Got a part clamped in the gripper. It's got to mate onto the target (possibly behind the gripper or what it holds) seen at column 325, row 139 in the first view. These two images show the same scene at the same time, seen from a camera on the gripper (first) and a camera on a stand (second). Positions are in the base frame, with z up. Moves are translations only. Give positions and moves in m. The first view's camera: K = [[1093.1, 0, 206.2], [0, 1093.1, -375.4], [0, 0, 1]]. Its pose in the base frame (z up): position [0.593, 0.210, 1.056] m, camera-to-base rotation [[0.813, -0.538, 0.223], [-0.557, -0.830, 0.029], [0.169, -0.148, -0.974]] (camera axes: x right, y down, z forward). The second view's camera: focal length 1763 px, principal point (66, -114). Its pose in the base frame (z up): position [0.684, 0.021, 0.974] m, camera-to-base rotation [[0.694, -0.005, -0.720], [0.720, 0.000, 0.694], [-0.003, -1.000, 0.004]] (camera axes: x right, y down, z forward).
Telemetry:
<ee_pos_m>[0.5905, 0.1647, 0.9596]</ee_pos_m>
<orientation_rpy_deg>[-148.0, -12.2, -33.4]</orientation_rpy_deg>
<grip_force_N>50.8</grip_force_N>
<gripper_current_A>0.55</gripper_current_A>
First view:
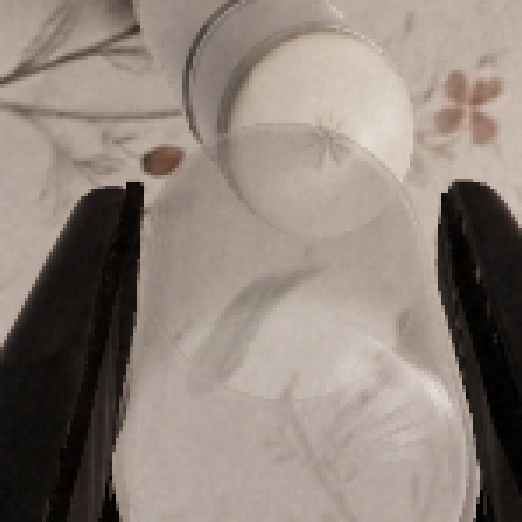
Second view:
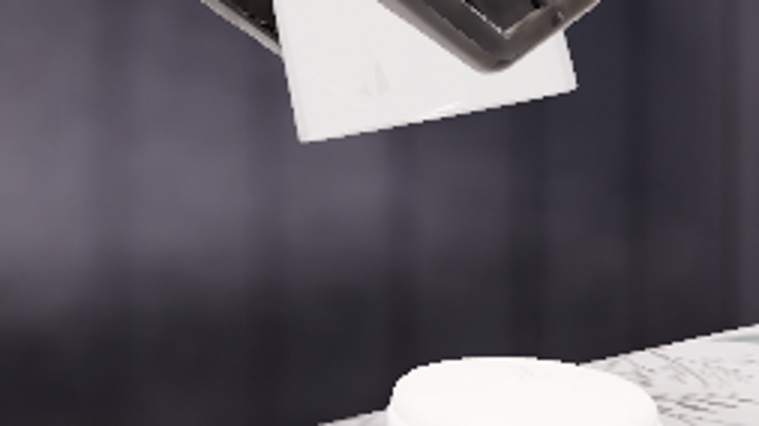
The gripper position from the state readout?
[0.5905, 0.1647, 0.9596]

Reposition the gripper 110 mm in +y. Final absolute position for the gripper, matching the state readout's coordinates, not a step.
[0.5905, 0.2747, 0.9596]

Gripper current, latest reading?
0.55 A
